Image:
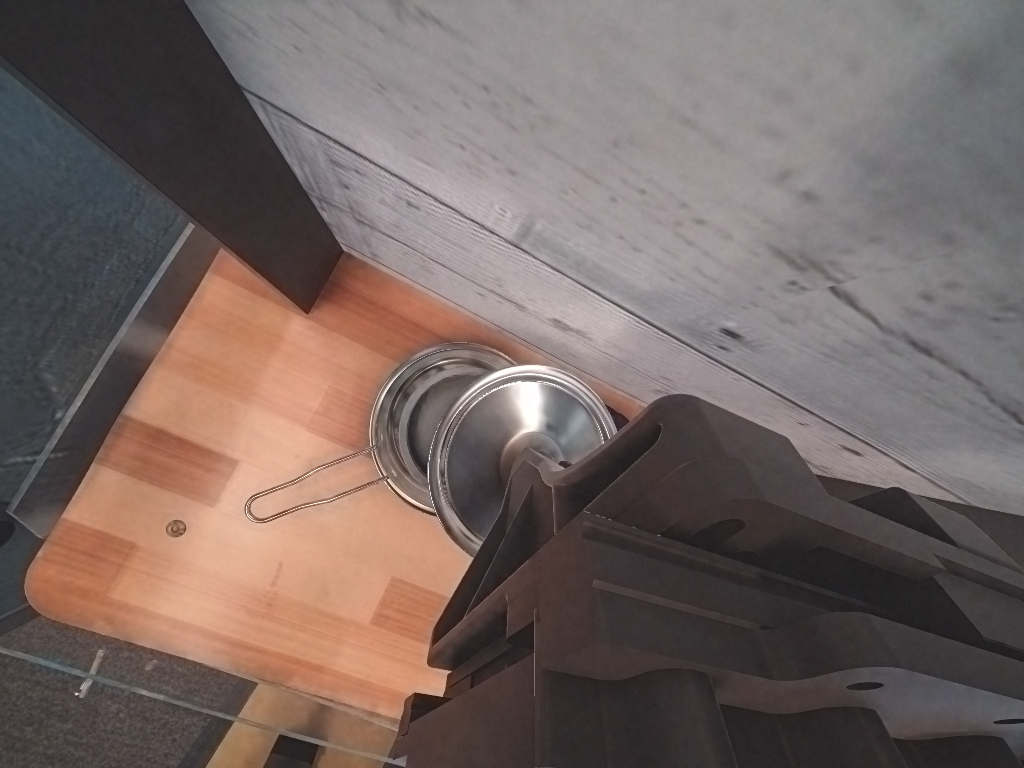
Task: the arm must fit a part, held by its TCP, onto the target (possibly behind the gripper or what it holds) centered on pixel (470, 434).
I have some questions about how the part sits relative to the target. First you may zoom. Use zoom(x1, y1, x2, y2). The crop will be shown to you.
zoom(330, 290, 760, 720)
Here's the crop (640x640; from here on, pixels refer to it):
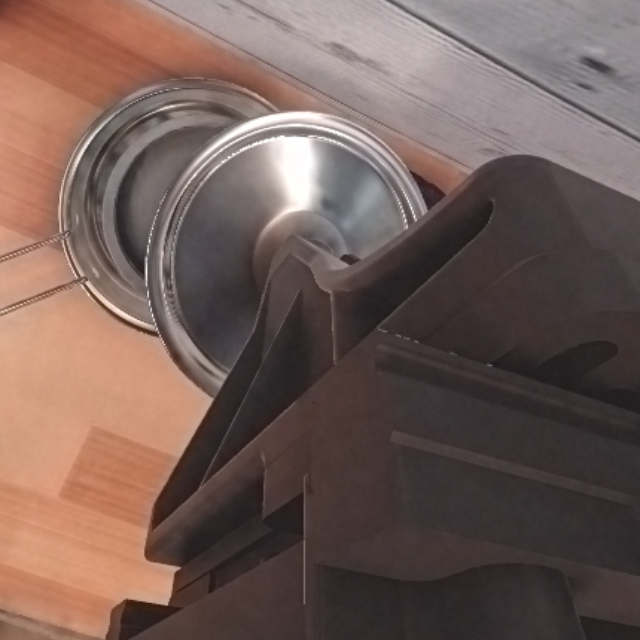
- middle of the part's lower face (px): [297, 259]
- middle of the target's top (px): [208, 215]
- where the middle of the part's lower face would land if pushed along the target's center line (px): [291, 254]
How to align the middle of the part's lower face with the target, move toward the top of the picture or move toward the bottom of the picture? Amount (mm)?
up, 14 mm
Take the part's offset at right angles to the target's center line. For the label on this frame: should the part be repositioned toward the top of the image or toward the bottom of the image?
Top
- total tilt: 3.8 deg
